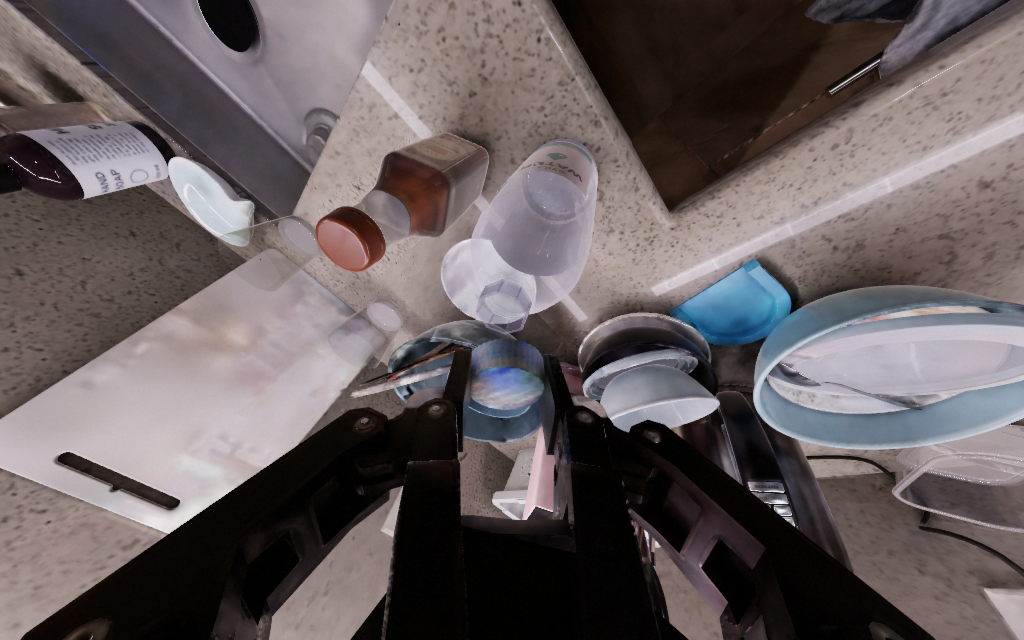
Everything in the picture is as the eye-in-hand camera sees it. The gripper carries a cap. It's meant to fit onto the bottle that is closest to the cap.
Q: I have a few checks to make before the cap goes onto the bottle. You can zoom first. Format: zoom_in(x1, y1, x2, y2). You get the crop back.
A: zoom_in(440, 210, 630, 400)
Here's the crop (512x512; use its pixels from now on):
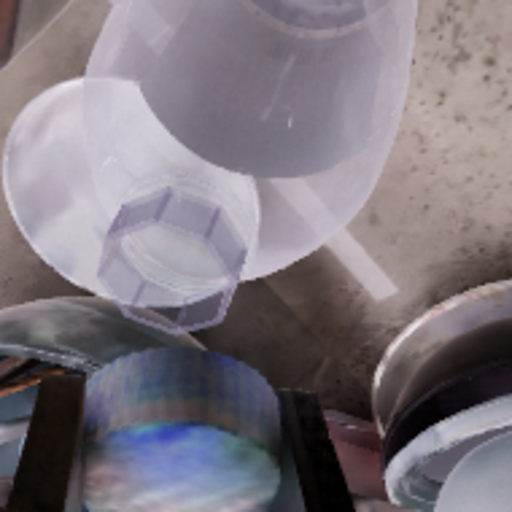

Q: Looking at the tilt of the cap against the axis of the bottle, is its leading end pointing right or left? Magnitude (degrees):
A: left, 14 degrees

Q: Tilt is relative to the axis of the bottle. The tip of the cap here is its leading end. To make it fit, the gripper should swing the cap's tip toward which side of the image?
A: Right

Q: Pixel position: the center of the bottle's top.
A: (164, 280)

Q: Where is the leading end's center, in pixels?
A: (178, 412)

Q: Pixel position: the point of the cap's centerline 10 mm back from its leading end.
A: (177, 464)

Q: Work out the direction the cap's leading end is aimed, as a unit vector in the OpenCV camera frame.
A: [0.01, -0.69, 0.72]

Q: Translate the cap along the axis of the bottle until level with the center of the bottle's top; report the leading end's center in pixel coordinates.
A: (215, 307)
